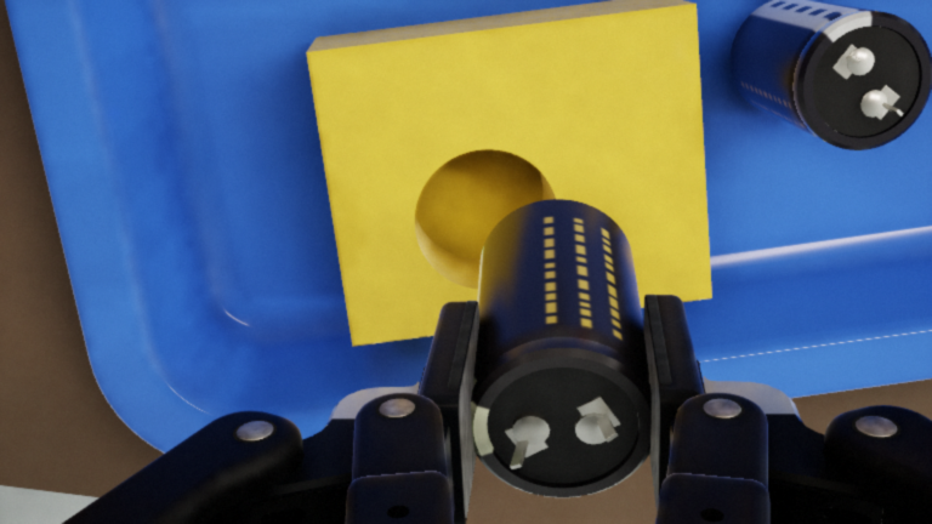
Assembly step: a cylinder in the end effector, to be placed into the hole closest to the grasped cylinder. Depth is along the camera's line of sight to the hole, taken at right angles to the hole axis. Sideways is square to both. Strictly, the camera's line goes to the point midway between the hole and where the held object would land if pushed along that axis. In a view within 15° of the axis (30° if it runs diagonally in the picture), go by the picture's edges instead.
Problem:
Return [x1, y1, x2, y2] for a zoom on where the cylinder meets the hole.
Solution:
[250, 44, 730, 524]
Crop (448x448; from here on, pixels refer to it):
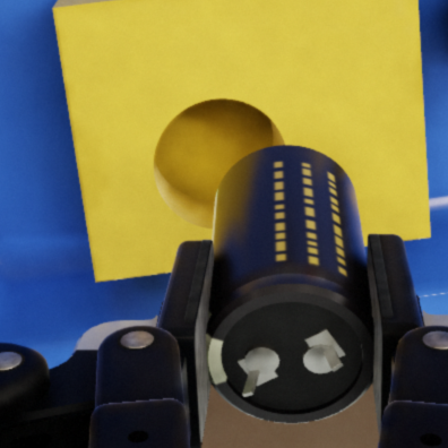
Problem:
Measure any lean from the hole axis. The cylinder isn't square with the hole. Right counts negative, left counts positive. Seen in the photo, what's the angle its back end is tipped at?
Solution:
12°
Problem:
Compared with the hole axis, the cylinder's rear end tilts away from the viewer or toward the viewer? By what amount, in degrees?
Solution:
Away, 10°
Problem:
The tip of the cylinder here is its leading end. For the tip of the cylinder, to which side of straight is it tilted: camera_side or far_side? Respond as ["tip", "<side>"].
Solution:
["tip", "camera_side"]
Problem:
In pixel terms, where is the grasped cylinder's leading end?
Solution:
[285, 206]
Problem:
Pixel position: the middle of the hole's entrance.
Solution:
[220, 165]
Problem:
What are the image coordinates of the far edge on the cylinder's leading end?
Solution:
[311, 260]
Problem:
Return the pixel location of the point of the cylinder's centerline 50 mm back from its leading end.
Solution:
[291, 352]
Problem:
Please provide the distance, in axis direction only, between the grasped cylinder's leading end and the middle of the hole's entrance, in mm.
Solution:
40.4 mm
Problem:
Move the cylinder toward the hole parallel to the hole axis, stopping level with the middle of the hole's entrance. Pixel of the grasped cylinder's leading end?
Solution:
[261, 160]
